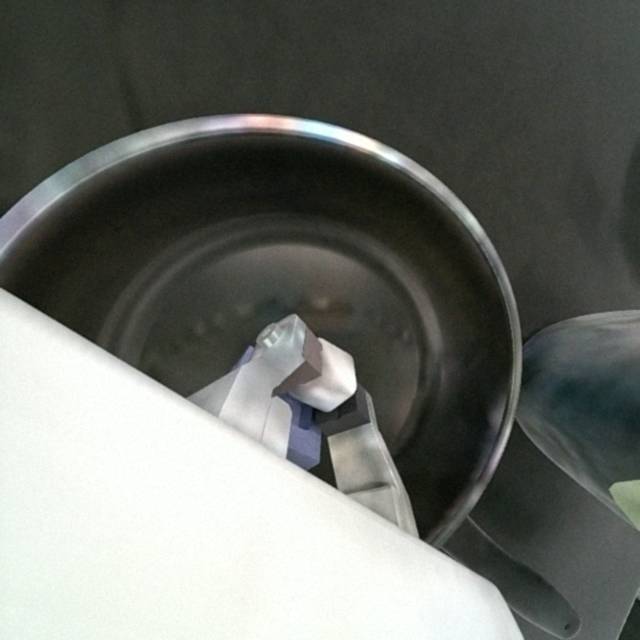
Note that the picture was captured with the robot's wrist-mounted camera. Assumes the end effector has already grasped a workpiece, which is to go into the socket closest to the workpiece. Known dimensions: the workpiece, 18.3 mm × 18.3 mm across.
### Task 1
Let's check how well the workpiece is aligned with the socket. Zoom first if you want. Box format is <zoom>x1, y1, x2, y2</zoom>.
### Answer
<zoom>240, 320, 360, 440</zoom>
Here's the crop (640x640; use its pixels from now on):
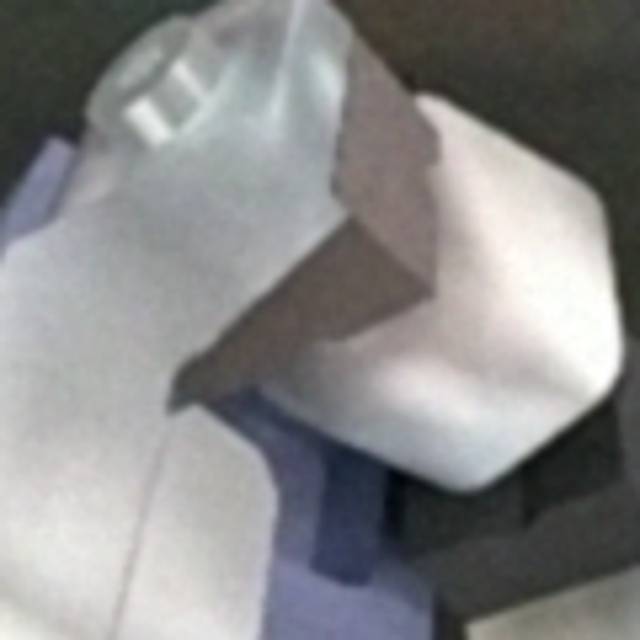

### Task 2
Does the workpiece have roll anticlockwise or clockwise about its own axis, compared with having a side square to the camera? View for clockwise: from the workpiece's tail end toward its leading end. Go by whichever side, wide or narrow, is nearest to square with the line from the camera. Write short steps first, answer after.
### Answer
Across its leading end, its midline runs from (261,306) to (462,404)
Square to the camera, that would run from (287,263) to (446,455)
So it's rolled about 33° anticlockwise
=> Anticlockwise

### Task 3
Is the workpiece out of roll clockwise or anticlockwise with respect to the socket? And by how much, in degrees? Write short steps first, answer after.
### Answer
Across its leading end, its midline runs from (261,306) to (462,404)
Matched to the socket, that would run from (262,301) to (462,410)
So it's rolled about 3° anticlockwise
=> Anticlockwise, 3°

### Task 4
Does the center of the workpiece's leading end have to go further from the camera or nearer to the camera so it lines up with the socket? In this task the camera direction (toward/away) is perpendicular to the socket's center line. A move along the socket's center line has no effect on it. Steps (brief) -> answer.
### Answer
Leading end at (365,357), socket at (287,438)
Gap along the axis ≈ 13.4 mm
Pushed straight in, it lands at (268,448)
Its miss has a component of 21.4 px nearer to the camera
Scale that way ≈ 9.83 px/mm
Offset = 21.4 / 9.83 = 2.2 mm
=> Further

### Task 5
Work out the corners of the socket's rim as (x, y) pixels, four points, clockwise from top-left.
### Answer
(212,295), (394,393), (373,600), (152,495)

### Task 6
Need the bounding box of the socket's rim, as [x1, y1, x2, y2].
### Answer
[152, 295, 394, 600]

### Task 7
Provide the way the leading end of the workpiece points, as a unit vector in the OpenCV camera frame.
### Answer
[-0.58, 0.66, 0.48]

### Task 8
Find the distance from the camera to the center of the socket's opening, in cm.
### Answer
9.7 cm

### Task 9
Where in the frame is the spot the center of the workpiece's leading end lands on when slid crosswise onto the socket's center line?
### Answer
(383,348)

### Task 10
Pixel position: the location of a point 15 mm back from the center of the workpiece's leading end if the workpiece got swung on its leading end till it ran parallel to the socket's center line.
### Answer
(491,238)
